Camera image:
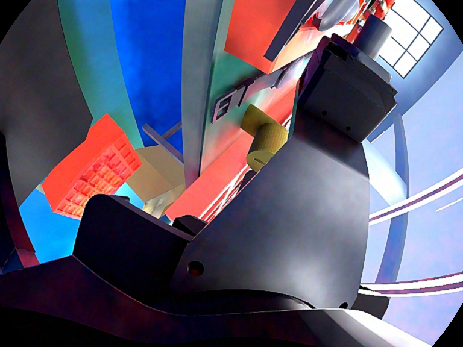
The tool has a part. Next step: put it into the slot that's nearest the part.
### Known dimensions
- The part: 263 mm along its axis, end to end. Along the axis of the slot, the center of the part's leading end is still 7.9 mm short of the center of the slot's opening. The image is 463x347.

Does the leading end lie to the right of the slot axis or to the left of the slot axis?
Left
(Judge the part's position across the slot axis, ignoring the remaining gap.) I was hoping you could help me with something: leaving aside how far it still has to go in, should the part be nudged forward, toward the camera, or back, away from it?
forward
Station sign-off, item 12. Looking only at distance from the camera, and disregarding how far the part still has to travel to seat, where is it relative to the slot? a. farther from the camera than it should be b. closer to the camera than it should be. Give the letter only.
a
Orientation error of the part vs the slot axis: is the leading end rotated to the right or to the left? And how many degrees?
Left, 1°
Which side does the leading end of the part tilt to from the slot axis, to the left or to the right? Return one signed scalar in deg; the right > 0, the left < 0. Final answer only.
-1
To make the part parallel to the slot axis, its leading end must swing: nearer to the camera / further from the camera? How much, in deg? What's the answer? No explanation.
Nearer, 1°
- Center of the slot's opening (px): (265, 164)
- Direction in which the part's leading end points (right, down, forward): [0.33, -0.79, 0.52]
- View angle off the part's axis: 56°
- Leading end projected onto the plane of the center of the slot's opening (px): (259, 166)
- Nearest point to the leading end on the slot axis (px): (263, 171)
